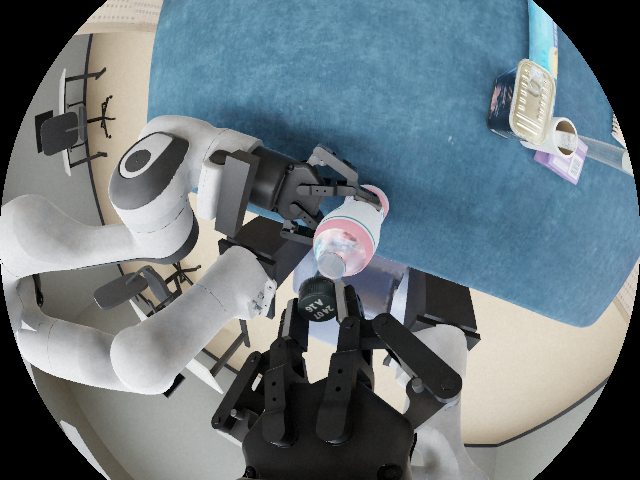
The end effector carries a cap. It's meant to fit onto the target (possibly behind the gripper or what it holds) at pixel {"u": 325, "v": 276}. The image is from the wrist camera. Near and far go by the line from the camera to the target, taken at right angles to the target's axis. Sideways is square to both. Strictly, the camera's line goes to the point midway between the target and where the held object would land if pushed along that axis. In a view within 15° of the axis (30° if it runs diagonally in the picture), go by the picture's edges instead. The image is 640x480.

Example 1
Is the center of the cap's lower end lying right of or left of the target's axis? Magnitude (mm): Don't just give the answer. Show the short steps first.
Leading end at (318, 291), target at (325, 276)
Gap along the axis ≈ 19.4 mm
Pushed straight on, it lands at (327, 277)
Its miss has a component of 2.8 px right
Scale that way ≈ 1.2 px/mm
Offset = 2.8 / 1.2 = 2.3 mm
=> Right, 2.3 mm

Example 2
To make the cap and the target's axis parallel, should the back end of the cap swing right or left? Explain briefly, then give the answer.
Leading end at (318, 291)
10 mm back along its center line: (318, 300)
If it were straight, that would be at (313, 300)
The difference has a component of 4.6 px right
At about 1.37 px/mm, that's 4.6 / 1.37 = 3.4 mm
Its back end leans asin(3.4 / 10) = 20° that way, so its leading end points left
=> Left

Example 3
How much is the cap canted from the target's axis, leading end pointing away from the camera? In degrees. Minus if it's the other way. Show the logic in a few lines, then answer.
Leading end at (318, 291)
10 mm back along its center line: (318, 300)
If it were straight, that would be at (313, 300)
The difference has a component of 1.5 px toward the camera
At about 0.89 px/mm, that's 1.5 / 0.89 = 1.7 mm
Its back end leans asin(1.7 / 10) = 10° that way, so its leading end points away from the camera
=> 10
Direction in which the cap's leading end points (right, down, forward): [0.00, -0.47, 0.88]
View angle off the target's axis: 43 degrees
